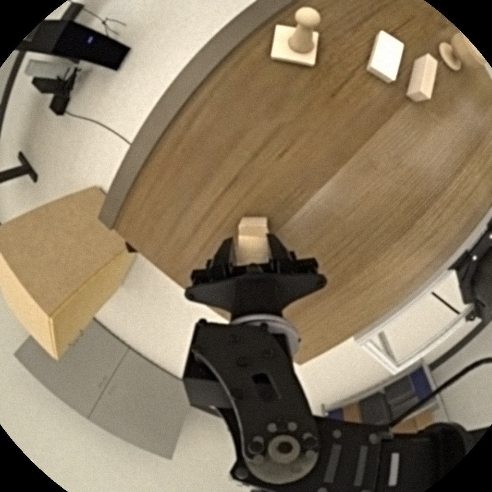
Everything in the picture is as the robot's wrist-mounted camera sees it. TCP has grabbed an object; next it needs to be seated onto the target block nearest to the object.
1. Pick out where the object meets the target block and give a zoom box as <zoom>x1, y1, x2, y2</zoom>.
<zoom>200, 190, 300, 290</zoom>
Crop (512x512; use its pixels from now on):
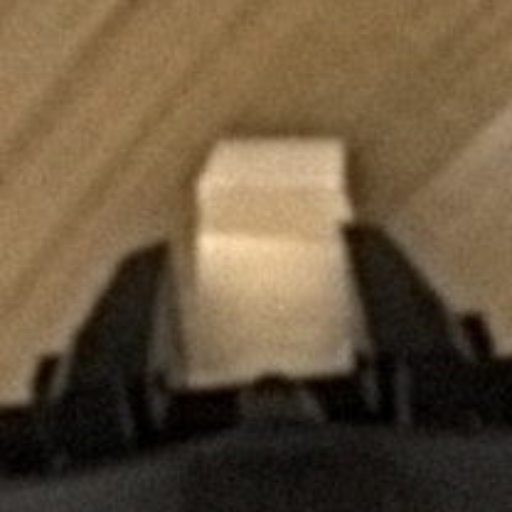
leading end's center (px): (267, 252)
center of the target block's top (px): (270, 246)
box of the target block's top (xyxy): [198, 181, 339, 308]
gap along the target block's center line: 4.0 mm
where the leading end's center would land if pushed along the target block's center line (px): (269, 245)

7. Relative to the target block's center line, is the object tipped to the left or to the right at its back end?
right

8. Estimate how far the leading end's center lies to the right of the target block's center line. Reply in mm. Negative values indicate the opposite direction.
-0.3

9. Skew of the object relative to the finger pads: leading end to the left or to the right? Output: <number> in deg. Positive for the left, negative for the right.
0

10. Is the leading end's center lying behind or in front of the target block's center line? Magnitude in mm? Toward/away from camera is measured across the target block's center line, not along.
in front, 0.2 mm

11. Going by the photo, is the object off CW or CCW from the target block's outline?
It's off 8° CW.

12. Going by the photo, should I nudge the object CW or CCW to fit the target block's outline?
Nudge it 8° CCW.

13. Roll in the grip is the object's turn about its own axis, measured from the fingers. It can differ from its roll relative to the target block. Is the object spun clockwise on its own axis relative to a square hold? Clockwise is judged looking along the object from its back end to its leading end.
yes
